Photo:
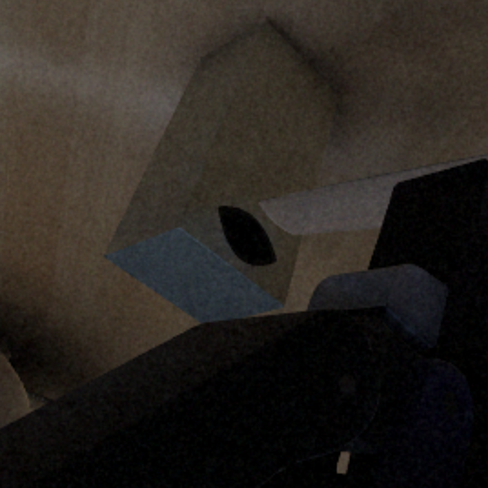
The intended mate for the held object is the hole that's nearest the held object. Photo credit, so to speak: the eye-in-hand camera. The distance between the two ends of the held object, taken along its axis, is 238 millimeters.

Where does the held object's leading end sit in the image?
[275, 218]

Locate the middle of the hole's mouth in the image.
[247, 237]

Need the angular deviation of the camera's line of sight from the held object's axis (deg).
39°

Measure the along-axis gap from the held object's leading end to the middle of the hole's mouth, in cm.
0.32 cm

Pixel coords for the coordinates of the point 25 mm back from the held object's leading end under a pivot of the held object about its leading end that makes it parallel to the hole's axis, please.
[353, 191]

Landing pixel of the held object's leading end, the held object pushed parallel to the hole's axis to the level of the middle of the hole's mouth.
[266, 221]

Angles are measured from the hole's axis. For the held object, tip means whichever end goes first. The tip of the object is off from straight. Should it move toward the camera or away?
toward

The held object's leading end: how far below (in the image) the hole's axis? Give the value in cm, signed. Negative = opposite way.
-0.20

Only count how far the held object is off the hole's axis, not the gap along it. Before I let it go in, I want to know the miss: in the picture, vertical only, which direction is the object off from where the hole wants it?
Up

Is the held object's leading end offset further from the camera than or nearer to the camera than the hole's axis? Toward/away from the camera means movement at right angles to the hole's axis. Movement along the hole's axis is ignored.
further

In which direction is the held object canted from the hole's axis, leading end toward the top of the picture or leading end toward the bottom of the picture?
up

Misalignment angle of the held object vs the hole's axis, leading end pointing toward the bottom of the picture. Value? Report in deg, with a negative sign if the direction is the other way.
-7
